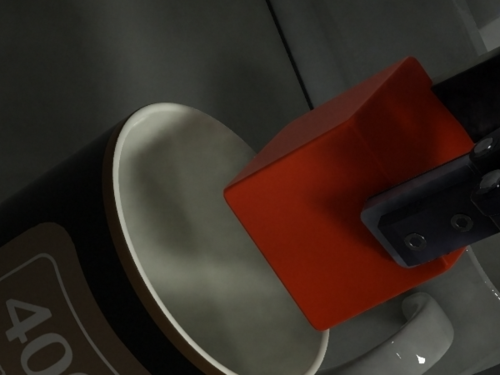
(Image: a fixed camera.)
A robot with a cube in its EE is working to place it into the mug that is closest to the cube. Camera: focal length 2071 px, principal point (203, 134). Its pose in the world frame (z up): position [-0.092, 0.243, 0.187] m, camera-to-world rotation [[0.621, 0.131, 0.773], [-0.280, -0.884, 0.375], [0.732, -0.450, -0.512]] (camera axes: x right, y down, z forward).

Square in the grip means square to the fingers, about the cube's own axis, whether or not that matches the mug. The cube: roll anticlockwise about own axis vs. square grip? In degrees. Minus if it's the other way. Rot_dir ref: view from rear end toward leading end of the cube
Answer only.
-13
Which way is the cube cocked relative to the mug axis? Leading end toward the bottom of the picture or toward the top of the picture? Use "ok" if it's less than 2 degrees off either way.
ok
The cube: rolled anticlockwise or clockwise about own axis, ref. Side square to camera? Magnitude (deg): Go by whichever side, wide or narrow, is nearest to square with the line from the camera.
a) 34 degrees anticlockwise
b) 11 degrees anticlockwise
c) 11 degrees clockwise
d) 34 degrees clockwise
b
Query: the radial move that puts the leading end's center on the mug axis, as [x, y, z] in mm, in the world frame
[-27.3, -4.0, 0.0]
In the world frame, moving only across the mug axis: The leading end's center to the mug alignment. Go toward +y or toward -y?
-y
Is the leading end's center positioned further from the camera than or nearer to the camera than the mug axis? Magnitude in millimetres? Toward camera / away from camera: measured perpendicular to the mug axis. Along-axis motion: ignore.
27 mm further
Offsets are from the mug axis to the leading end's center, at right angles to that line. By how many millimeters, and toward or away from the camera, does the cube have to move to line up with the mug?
27 mm toward the camera.
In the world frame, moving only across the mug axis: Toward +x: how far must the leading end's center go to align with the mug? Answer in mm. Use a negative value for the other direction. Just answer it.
-27
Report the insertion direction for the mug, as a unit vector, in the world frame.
[0.00, 0.00, -1.00]
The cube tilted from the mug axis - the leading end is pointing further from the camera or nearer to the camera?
further
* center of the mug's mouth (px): (225, 243)
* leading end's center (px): (301, 226)
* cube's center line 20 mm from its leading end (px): (352, 199)
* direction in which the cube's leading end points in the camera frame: [-0.70, 0.41, 0.58]
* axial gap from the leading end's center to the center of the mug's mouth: 9 mm
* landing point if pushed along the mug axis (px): (279, 239)
